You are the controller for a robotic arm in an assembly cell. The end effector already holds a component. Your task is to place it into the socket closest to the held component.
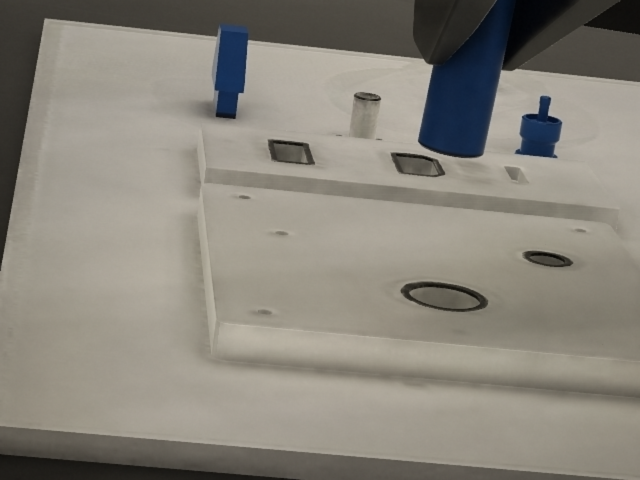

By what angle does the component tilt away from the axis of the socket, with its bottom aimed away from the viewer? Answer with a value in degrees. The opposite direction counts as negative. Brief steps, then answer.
If it were straight, the component would be seen about 76° from end-on
It's seen about 77° from end-on
Its top leans 77 - 76 = 1° away from the viewer, so its bottom points toward the viewer
Answer: -1
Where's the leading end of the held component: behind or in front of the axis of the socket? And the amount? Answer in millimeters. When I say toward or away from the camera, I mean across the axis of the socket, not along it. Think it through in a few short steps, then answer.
Bottom at (450, 149), socket at (444, 296)
Gap along the axis ≈ 34.2 mm
Pushed straight in, it lands at (429, 287)
Its miss has a component of 6.1 px away from the viewer
Scale that way ≈ 1.3 px/mm
Offset = 6.1 / 1.3 = 4.7 mm
Answer: Behind, 4.7 mm
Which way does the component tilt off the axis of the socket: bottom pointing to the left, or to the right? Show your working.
Bottom at (450, 149)
20 mm back along its center line: (467, 65)
If it were straight, that would be at (462, 65)
The difference has a component of 4.7 px to the right
At about 4.36 px/mm, that's 4.7 / 4.36 = 1.1 mm
Its top leans asin(1.1 / 20) = 3° that way, so its bottom points to the left
Answer: Left
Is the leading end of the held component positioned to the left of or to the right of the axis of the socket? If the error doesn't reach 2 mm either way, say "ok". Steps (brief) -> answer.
Bottom at (450, 149), socket at (444, 296)
Gap along the axis ≈ 34.2 mm
Pushed straight in, it lands at (429, 287)
Its miss has a component of 16.3 px to the left
Scale that way ≈ 4.25 px/mm
Offset = 16.3 / 4.25 = 3.8 mm
Answer: Left
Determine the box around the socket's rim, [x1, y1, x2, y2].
[408, 284, 480, 308]
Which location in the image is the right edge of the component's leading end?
(483, 155)
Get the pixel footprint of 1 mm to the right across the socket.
4.3
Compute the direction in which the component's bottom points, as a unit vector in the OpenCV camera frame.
[-0.18, 0.95, 0.27]
